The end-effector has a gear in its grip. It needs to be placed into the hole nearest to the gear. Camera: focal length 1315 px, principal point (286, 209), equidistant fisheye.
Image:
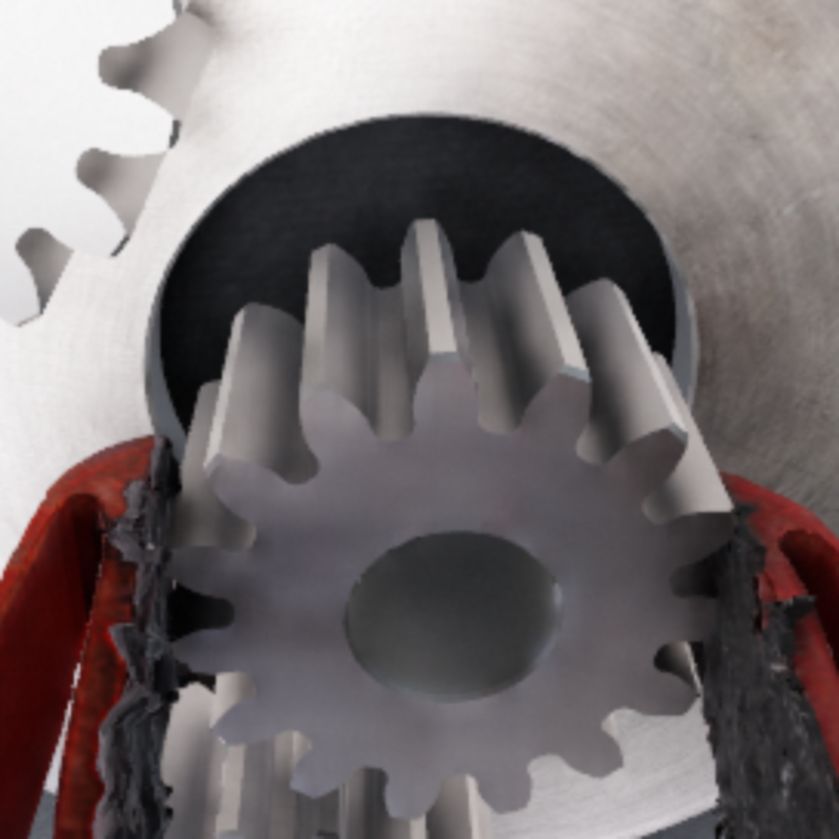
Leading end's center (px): (436, 444)
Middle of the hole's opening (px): (423, 382)
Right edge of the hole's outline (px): (695, 349)
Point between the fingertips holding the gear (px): (444, 531)
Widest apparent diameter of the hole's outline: 543 px
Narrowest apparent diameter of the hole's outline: 477 px
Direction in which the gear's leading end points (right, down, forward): [0.05, -0.34, 0.94]
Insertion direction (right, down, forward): [0.04, -0.35, 0.93]
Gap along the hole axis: 6.6 mm
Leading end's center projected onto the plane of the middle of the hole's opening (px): (432, 407)
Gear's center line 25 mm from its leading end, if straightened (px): (454, 622)
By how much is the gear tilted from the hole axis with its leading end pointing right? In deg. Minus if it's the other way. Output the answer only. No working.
0
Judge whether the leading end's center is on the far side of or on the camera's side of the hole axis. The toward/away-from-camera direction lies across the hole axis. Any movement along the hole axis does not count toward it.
Far side
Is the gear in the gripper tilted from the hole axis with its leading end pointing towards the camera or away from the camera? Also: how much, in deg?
Away, 1°
